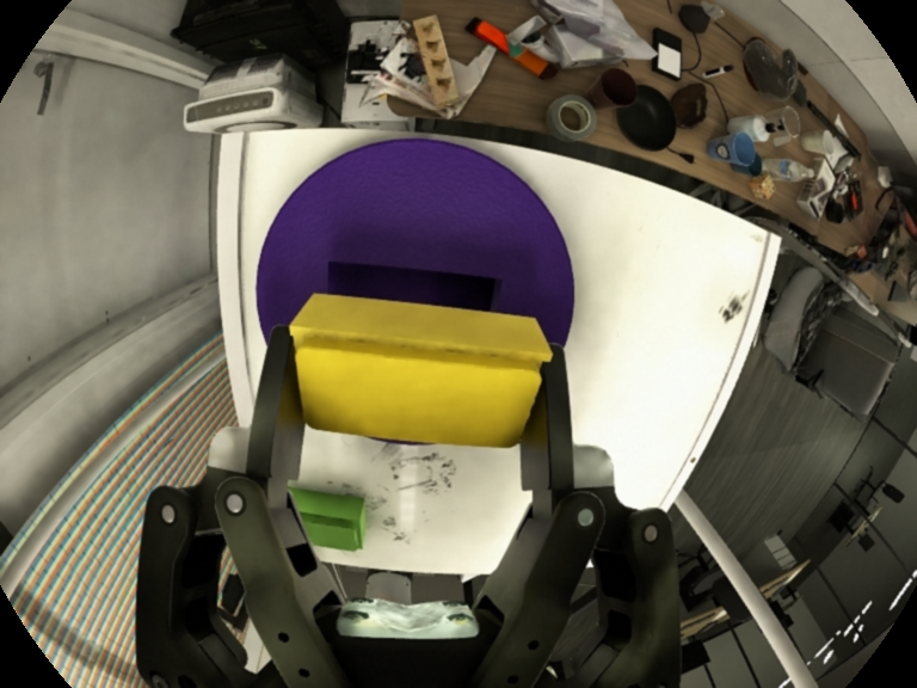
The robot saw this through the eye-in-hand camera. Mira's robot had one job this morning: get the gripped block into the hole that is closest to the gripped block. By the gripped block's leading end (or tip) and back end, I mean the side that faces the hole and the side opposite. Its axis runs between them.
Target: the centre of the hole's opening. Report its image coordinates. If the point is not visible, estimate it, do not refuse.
[410, 312]

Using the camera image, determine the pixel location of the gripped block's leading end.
[419, 352]

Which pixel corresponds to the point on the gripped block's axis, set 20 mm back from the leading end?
[415, 395]

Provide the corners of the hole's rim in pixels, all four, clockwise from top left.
[328, 261], [502, 279], [487, 361], [327, 344]

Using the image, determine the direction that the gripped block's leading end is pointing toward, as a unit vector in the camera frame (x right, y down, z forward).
[-0.04, -0.52, 0.85]

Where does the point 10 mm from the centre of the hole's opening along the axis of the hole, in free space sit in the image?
[408, 321]

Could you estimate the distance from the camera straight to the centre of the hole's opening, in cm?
13.9 cm

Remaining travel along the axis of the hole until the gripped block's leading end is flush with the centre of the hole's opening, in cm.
3.49 cm

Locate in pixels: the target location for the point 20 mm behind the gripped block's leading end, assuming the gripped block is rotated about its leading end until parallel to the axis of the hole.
[415, 386]

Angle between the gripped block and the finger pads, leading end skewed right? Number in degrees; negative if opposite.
+1

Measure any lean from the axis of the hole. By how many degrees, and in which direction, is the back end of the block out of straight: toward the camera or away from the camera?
8°, away from the camera

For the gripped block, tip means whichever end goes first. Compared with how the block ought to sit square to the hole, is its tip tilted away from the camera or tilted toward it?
Toward it
